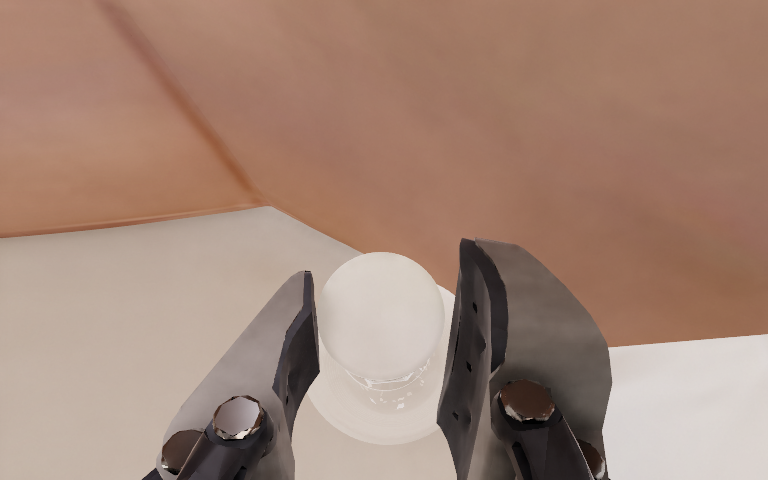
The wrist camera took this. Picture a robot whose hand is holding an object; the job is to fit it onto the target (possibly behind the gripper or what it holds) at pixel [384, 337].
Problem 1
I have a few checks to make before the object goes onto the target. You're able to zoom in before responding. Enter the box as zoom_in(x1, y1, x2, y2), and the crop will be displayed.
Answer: zoom_in(240, 210, 470, 440)
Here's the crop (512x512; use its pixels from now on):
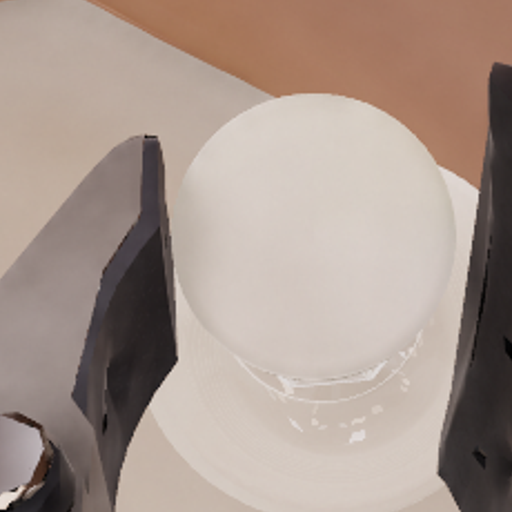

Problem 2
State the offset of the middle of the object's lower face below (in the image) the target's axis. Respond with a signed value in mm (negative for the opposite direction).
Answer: -4.4

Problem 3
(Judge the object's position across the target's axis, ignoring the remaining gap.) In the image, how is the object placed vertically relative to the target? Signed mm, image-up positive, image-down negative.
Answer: +4.4 mm

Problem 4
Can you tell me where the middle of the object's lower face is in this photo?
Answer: [315, 245]

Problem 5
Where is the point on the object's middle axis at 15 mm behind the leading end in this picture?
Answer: [312, 233]

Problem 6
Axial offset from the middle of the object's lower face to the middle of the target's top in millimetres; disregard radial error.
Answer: Can't tell exactly when looking along the axis: about 0 to 14 mm. A side view would help.

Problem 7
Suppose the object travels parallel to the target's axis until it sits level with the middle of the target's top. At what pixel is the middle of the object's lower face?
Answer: [315, 247]
